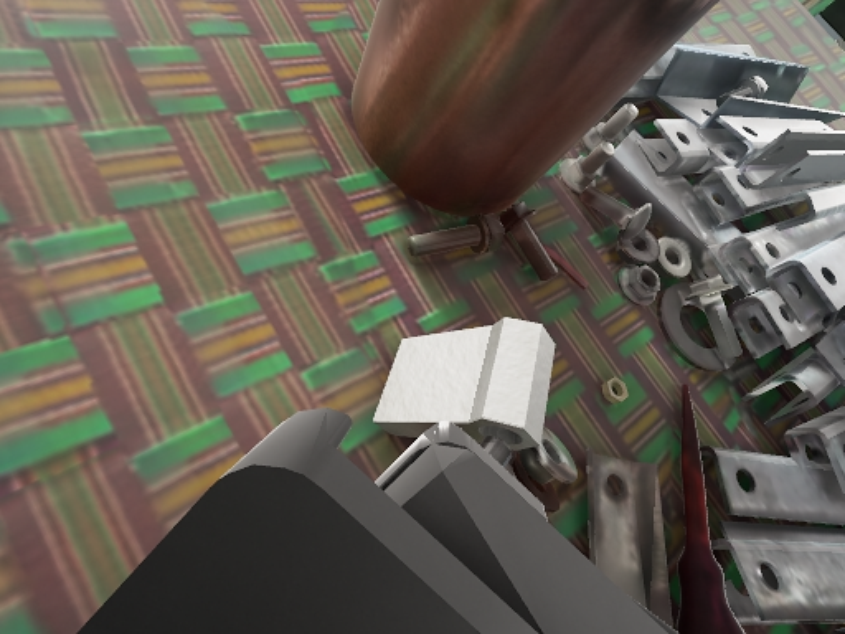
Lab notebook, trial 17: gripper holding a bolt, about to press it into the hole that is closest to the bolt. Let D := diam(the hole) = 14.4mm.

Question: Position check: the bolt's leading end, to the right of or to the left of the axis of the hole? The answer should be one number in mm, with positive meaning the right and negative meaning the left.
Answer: 0.5
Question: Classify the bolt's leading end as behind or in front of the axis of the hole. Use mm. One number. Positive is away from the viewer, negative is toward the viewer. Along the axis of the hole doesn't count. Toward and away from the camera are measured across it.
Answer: 1.7
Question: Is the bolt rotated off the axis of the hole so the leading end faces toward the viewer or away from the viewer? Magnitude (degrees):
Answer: away, 3°
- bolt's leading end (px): x=499, y=444
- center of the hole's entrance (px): x=500, y=435
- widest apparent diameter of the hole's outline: 46 px
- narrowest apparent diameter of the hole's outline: 15 px
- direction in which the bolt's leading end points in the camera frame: [0.61, -0.66, 0.43]
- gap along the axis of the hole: 2.2 mm
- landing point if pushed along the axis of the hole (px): x=501, y=437
